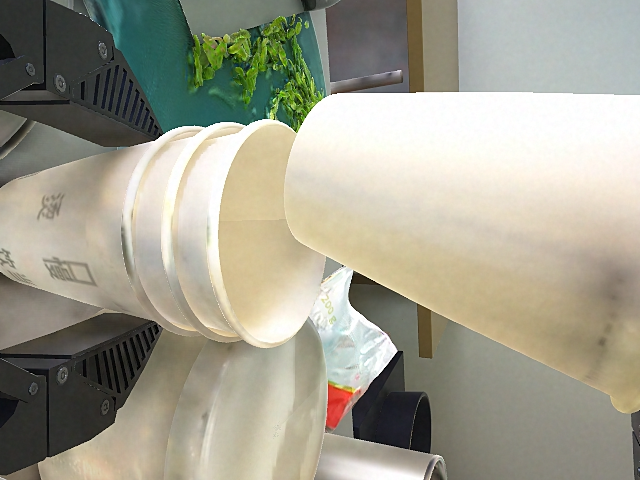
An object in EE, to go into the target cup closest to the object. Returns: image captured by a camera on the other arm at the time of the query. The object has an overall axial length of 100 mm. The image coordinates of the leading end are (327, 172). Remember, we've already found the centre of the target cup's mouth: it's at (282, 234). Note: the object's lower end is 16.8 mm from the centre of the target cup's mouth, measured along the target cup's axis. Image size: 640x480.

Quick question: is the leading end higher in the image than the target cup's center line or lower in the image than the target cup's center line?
higher

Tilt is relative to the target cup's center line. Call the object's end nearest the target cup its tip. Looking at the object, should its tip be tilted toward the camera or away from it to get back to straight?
toward

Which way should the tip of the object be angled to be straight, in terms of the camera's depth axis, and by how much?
Toward the camera, 5°

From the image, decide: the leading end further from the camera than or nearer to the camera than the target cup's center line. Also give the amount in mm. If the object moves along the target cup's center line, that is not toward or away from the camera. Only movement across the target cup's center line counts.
2.7 mm further

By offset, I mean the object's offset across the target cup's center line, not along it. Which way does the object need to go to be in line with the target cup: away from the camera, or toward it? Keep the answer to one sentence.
It needs to go toward the camera.

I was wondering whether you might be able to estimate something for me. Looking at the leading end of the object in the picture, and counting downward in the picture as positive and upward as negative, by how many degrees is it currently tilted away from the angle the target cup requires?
-15°

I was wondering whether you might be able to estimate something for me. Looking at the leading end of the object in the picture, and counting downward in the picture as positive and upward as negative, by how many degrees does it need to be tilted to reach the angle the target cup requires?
+15°
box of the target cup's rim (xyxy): [217, 126, 324, 341]
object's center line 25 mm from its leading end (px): (394, 188)
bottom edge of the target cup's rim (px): (286, 338)
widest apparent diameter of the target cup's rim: 216 px
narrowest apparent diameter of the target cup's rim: 107 px
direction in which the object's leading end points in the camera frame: [-0.85, -0.28, 0.45]
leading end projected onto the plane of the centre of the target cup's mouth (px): (284, 174)
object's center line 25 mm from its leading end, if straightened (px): (399, 168)
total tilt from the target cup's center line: 16°
